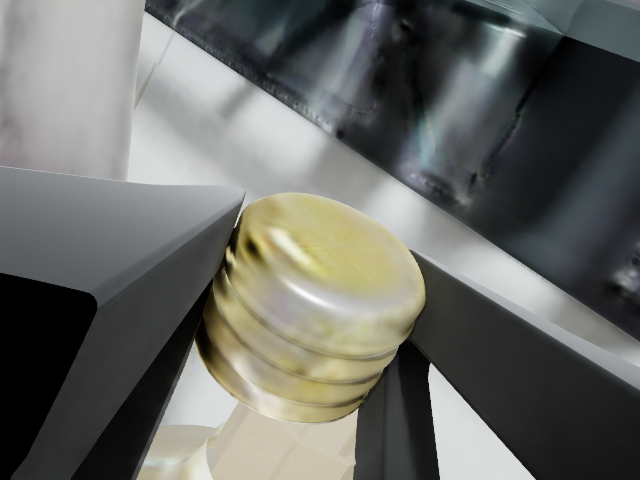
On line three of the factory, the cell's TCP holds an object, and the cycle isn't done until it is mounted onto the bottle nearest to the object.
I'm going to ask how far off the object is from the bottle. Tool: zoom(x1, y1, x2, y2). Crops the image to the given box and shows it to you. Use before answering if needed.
zoom(70, 110, 440, 480)
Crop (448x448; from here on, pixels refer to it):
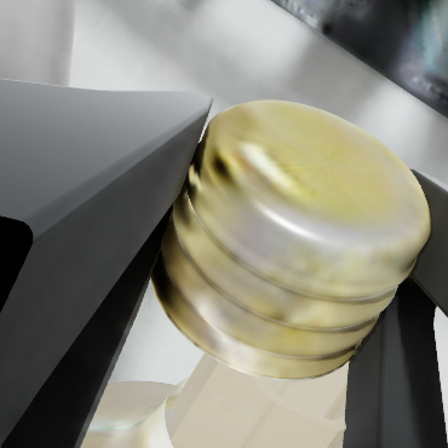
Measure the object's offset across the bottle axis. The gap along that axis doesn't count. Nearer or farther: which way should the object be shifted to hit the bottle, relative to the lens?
Farther
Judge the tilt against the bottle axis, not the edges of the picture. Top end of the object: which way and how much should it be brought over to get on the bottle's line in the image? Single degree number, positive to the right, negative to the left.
3°
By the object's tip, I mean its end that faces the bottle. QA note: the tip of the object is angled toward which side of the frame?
Right
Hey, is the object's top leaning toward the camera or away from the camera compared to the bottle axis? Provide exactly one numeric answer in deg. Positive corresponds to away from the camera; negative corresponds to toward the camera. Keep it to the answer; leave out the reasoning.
-17
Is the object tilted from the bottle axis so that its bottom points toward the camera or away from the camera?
Away
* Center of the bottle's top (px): [299, 362]
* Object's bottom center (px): [262, 283]
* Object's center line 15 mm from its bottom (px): [311, 185]
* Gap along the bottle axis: 7 mm
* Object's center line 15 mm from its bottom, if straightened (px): [328, 176]
